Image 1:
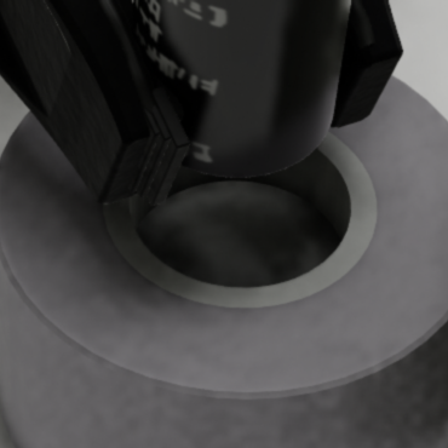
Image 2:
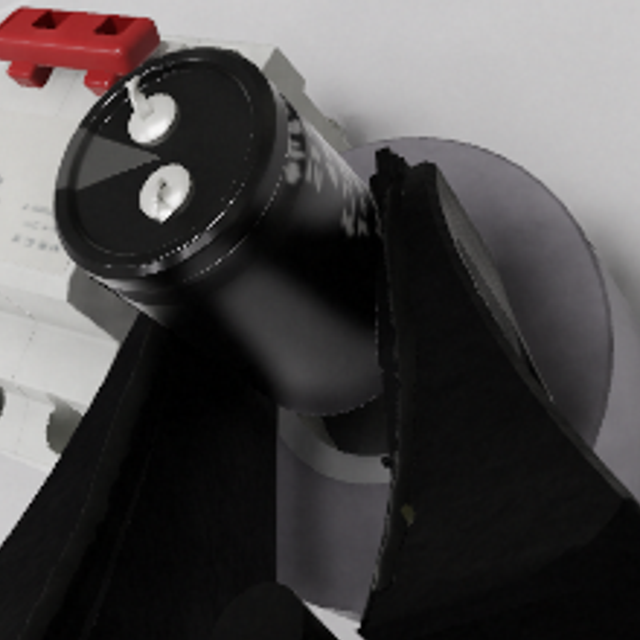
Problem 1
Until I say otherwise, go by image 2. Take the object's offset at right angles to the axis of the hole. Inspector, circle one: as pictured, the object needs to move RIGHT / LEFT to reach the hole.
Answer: Left

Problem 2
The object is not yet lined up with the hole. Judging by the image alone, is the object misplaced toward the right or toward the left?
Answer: Toward the right

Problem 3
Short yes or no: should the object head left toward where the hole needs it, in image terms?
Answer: Yes

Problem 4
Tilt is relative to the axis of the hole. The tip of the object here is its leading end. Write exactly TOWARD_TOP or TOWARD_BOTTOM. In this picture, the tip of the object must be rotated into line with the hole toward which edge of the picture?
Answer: TOWARD_TOP

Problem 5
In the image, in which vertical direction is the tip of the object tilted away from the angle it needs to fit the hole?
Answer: Down

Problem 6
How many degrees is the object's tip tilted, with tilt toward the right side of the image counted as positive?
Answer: 2°

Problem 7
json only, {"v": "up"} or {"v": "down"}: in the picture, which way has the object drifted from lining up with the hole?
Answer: {"v": "down"}

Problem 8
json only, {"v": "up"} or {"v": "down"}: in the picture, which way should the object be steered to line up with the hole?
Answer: {"v": "up"}
